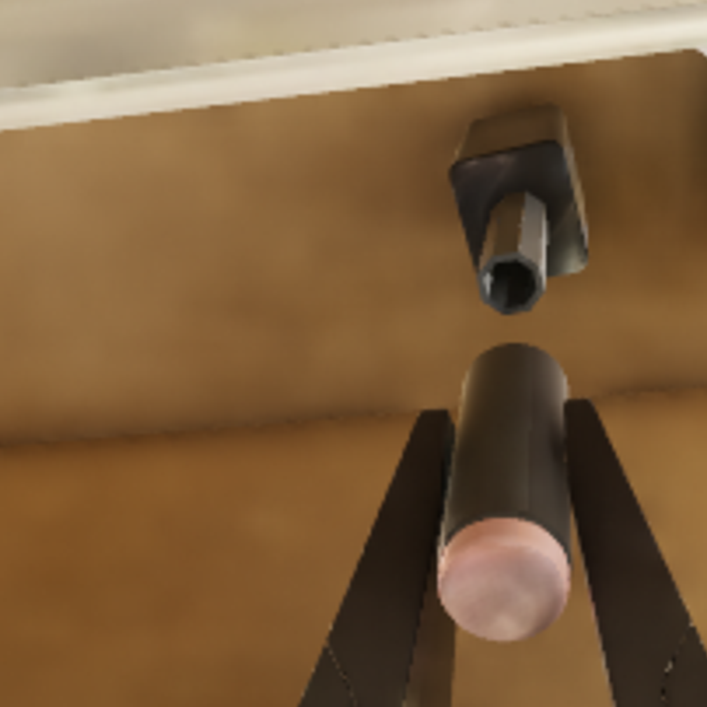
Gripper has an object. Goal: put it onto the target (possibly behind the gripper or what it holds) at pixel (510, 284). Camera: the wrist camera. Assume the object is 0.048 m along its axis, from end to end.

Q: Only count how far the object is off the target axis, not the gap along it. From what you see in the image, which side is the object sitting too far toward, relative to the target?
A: The right
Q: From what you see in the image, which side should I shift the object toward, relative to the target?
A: The left
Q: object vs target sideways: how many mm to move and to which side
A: 2.8 mm, left
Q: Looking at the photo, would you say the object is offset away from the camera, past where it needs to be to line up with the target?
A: Yes
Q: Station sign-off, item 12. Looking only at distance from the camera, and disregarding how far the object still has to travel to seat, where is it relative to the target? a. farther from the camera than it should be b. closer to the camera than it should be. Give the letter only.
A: a
